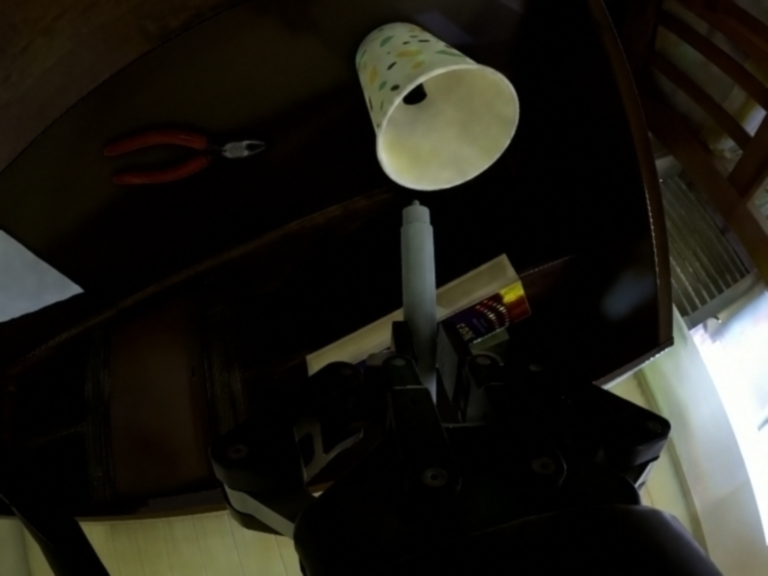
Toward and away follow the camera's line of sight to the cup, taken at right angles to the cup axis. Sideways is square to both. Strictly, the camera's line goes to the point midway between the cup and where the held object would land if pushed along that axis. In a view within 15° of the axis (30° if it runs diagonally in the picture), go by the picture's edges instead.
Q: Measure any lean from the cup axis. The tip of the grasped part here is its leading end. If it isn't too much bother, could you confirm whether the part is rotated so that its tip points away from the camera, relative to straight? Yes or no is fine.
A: No
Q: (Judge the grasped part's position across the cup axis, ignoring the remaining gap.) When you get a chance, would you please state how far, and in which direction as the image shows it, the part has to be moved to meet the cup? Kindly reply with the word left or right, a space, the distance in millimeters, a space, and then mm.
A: right 36.5 mm
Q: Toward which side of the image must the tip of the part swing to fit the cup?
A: Left
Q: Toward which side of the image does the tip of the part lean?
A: Right
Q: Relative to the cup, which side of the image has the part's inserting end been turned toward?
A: Right
